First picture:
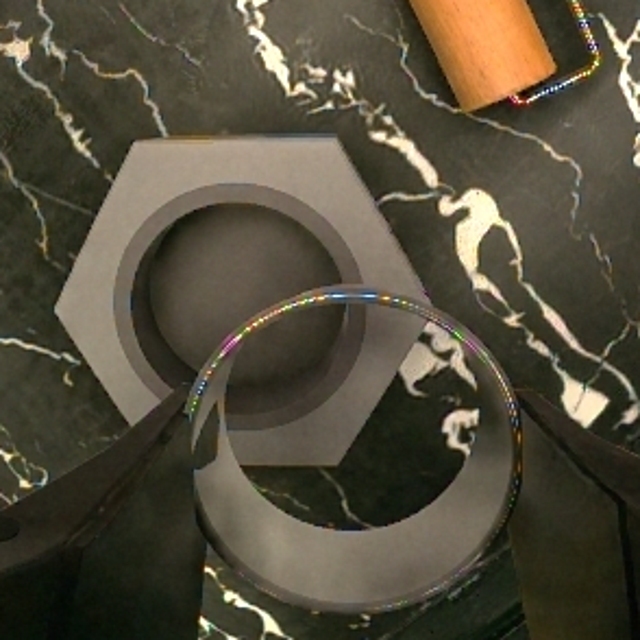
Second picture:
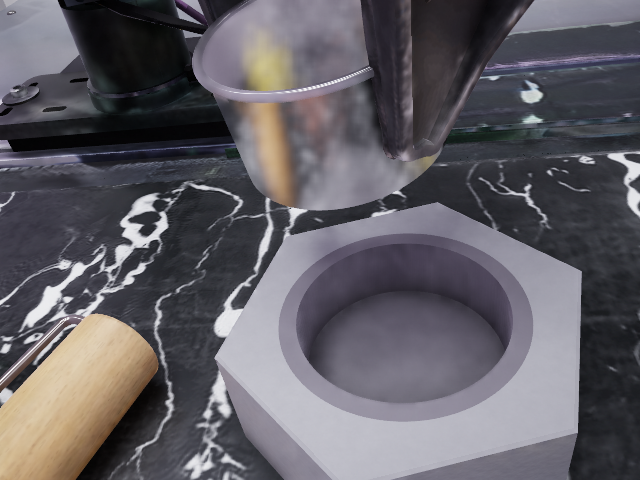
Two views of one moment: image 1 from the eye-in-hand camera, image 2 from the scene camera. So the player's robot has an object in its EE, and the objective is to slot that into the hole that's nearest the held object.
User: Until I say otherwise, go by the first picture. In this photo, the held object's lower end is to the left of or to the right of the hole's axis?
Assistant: Right
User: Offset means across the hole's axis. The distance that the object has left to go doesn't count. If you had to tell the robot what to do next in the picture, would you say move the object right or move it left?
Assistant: I'd say move it left.
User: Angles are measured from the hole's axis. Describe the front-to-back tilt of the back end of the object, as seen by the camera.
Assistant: Leaning toward the camera
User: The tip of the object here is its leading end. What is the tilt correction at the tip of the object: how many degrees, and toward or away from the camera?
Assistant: 9° toward the camera
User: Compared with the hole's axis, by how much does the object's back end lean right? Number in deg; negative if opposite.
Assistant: -3
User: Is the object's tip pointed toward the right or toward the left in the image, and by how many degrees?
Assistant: Toward the right, 3°
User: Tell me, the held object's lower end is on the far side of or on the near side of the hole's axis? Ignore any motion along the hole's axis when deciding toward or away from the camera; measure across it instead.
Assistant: Far side
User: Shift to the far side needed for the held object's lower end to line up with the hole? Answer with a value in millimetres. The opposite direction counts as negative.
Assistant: -5.4
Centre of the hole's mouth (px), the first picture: [237, 312]
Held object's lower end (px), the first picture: [351, 413]
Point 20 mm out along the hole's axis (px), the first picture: [225, 335]
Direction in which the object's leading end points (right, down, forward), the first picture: [-0.02, -0.03, 1.00]
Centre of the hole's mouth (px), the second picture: [401, 312]
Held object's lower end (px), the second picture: [344, 138]
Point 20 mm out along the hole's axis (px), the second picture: [397, 258]
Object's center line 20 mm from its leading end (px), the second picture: [327, 75]
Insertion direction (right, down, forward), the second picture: [0.14, 0.77, 0.63]
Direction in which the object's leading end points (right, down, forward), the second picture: [0.25, 0.68, 0.69]
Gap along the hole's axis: 39.4 mm
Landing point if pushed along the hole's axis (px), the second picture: [358, 246]
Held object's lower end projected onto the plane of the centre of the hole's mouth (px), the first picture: [348, 355]
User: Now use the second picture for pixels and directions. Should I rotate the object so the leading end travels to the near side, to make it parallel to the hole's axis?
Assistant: Yes
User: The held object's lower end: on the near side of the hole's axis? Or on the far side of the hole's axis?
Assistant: Far side
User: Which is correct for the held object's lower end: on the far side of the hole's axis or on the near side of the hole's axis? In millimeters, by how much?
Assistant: 30.4 mm to the far side
